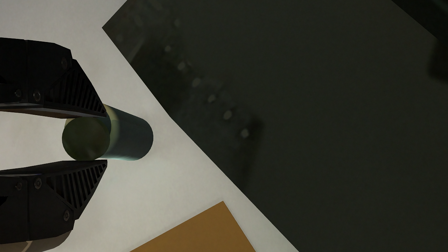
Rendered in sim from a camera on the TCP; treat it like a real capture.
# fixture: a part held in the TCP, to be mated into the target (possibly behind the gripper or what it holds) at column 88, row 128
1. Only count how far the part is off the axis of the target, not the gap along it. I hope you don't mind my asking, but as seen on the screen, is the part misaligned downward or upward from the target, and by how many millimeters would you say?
Downward, 6.2 mm
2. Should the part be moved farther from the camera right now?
Yes
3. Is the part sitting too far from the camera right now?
No
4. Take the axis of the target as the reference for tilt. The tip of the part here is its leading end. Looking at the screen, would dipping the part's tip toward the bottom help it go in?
Yes
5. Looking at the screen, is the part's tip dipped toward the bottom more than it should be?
No
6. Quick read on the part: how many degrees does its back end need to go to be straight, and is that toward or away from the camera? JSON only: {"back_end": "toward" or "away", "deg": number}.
{"back_end": "away", "deg": 11}
